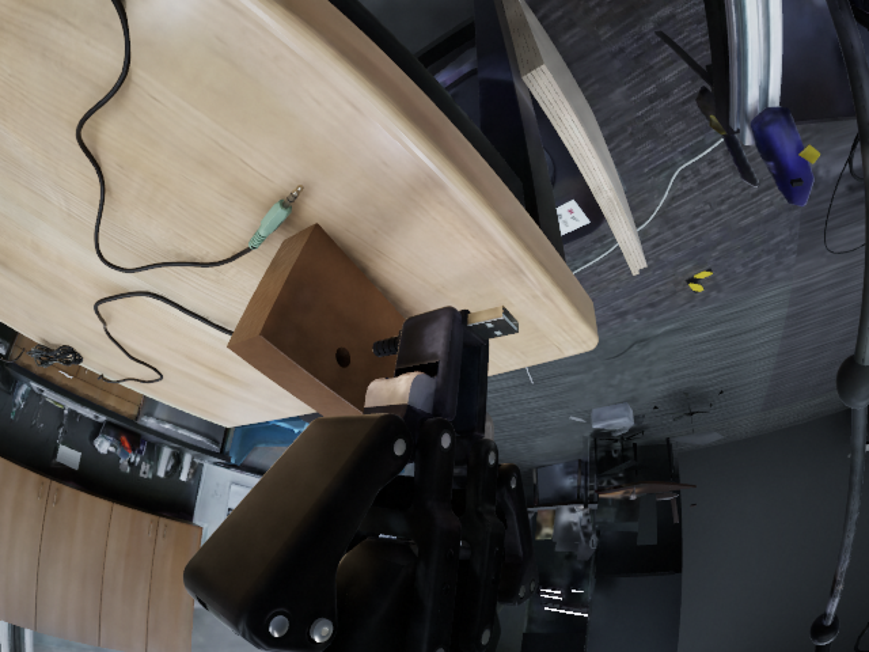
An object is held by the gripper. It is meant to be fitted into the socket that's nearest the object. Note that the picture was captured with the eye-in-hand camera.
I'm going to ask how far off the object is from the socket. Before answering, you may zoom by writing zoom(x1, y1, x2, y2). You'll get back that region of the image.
zoom(310, 280, 450, 420)
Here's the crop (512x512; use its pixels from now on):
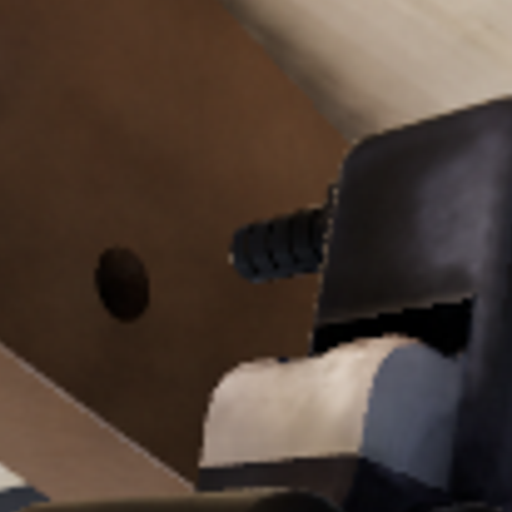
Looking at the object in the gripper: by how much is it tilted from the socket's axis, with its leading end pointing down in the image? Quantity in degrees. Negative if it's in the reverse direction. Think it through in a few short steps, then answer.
Leading end at (248, 254)
10 mm back along its center line: (318, 239)
If it were straight, that would be at (322, 237)
The difference has a component of 0.4 px down in the image
At about 9.64 px/mm, that's 0.4 / 9.64 = 0.0 mm
Its back end leans asin(0.0 / 10) = 0° that way
Final answer: 0
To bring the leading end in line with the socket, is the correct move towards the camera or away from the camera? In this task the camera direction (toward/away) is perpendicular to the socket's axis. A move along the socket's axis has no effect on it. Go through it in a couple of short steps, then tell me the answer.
Leading end at (248, 254), socket at (123, 283)
Gap along the axis ≈ 21.5 mm
Pushed straight in, it lands at (106, 286)
Its miss has a component of 17.2 px towards the camera
Scale that way ≈ 5.72 px/mm
Offset = 17.2 / 5.72 = 3.0 mm
Final answer: Away
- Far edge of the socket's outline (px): (148, 278)
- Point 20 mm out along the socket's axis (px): (254, 254)
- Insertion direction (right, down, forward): [-0.85, 0.21, 0.48]
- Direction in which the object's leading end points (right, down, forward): [-0.82, 0.20, 0.54]
